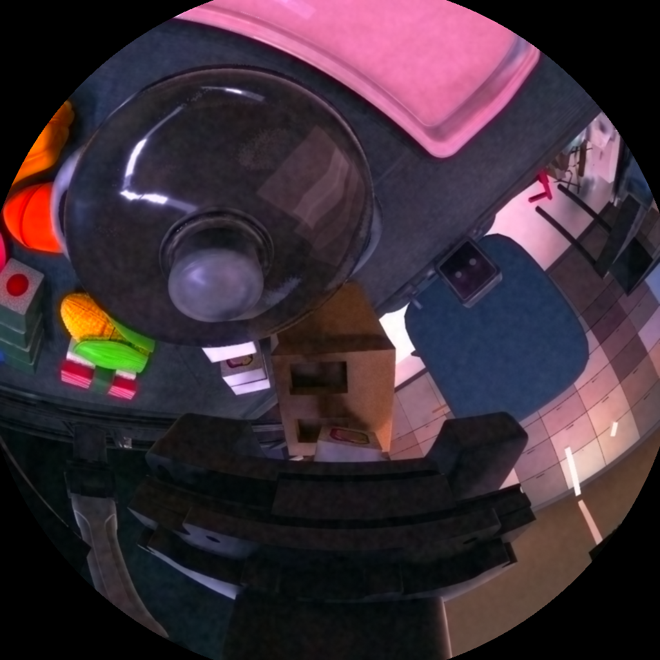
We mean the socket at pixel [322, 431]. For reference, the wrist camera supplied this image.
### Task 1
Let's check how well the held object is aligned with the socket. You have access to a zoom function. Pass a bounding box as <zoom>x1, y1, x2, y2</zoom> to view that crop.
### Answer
<zoom>270, 360, 430, 520</zoom>
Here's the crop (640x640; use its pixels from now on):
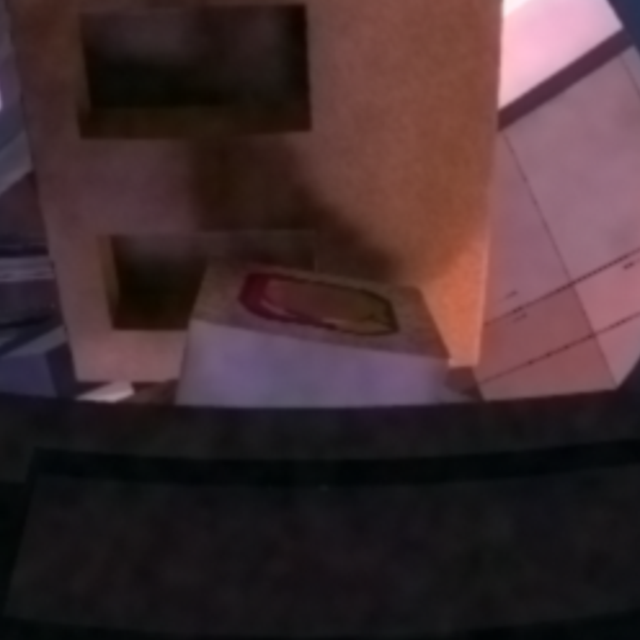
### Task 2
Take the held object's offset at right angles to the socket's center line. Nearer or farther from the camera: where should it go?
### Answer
nearer
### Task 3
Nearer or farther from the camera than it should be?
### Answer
farther
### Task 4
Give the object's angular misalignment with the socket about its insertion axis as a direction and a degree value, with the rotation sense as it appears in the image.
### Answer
clockwise 13 deg
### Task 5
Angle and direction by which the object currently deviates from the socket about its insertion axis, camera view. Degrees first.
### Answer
13° clockwise
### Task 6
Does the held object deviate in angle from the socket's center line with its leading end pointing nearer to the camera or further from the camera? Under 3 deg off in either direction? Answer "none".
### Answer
further
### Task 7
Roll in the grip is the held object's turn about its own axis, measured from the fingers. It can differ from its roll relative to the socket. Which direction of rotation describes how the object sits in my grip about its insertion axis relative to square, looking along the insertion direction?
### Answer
Clockwise
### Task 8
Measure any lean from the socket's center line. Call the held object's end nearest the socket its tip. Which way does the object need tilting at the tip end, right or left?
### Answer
Left
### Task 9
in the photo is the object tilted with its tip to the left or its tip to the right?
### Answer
right
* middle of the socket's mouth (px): x=209, y=283
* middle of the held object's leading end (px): x=304, y=328
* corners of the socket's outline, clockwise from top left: x=95, y=233, x=315, y=227, x=317, y=326, x=112, y=331
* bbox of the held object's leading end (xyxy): [190, 254, 419, 395]
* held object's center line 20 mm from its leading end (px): x=306, y=368
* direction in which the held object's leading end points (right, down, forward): [0.05, 0.14, 0.99]
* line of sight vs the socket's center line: 39 deg
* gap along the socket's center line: 8.7 mm
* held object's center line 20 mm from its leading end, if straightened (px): x=308, y=408
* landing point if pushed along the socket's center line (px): x=303, y=297
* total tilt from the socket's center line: 23 deg
